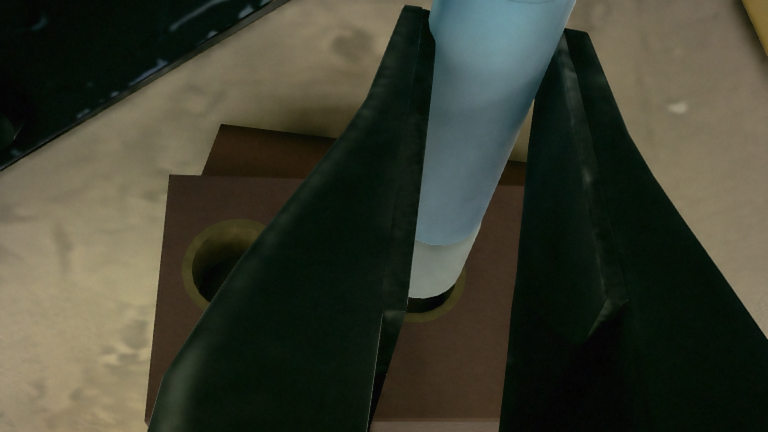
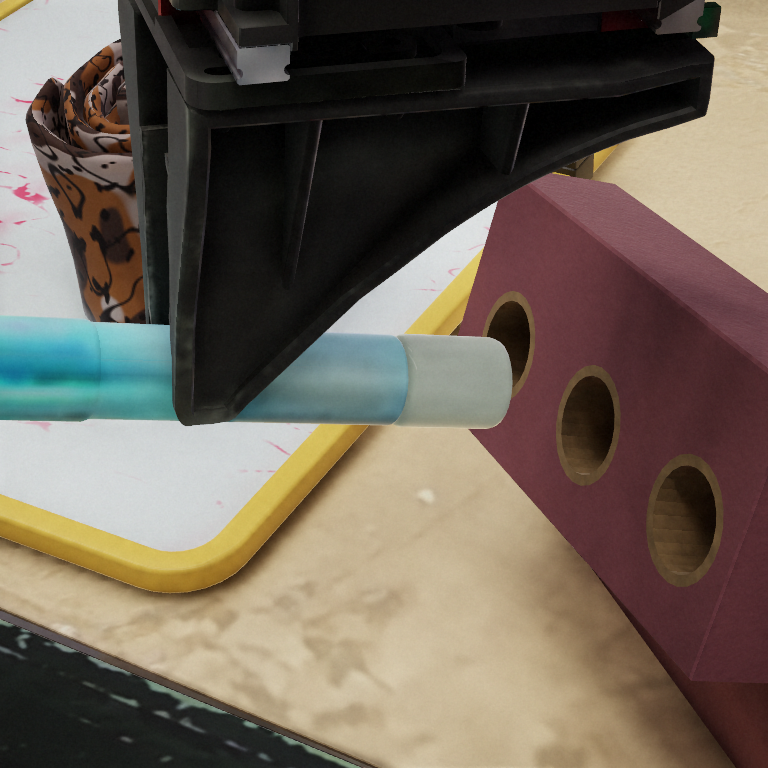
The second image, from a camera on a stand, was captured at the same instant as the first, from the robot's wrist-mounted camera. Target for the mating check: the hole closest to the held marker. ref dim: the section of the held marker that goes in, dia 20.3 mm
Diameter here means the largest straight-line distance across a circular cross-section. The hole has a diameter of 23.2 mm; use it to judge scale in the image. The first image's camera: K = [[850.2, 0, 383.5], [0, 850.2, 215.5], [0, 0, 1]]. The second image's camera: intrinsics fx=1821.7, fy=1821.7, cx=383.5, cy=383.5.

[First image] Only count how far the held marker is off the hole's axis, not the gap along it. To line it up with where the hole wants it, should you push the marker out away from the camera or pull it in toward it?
Push out
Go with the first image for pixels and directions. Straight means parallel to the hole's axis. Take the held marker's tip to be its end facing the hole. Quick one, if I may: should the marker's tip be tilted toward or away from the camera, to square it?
Away
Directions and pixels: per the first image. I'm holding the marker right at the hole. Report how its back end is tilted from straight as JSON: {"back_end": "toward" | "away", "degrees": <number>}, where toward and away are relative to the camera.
{"back_end": "away", "degrees": 5}
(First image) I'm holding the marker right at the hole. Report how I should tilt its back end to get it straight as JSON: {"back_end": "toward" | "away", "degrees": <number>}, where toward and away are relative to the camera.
{"back_end": "toward", "degrees": 5}
